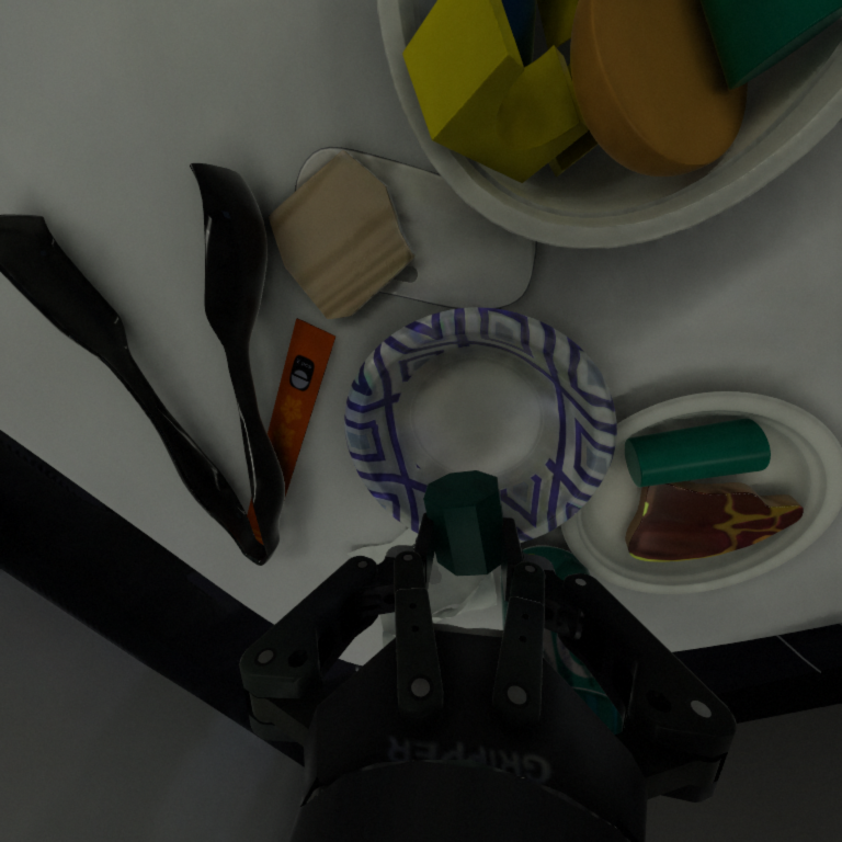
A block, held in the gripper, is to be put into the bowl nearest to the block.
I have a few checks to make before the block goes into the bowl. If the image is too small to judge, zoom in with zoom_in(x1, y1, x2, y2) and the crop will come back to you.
zoom_in(200, 230, 690, 720)
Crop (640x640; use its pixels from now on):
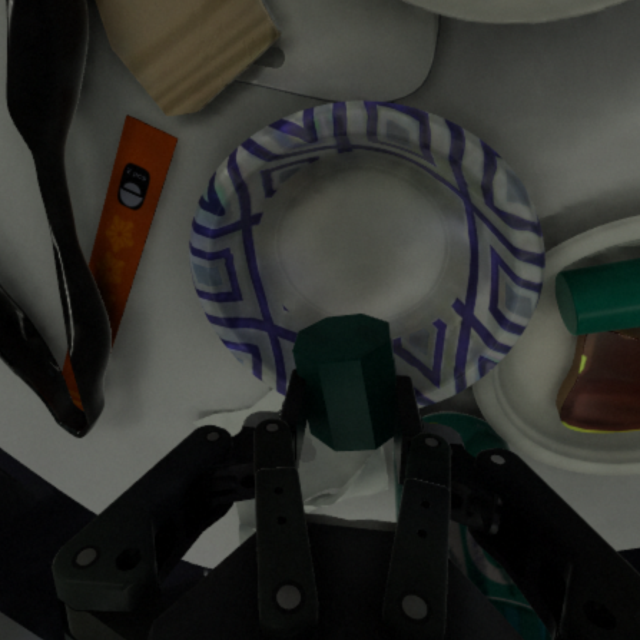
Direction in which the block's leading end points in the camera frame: [0.16, -0.31, 0.94]

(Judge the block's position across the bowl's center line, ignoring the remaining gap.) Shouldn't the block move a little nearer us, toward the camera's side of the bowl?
Yes

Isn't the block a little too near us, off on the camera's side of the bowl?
No
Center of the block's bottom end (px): [351, 354]

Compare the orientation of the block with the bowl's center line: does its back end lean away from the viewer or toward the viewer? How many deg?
Toward, 8°

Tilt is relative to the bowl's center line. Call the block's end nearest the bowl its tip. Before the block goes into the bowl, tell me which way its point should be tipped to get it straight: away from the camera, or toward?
Toward
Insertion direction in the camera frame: [0.16, -0.44, 0.88]

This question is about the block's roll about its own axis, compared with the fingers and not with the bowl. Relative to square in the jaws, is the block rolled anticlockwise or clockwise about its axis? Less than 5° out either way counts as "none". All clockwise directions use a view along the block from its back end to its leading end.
Anticlockwise
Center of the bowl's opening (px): [354, 287]
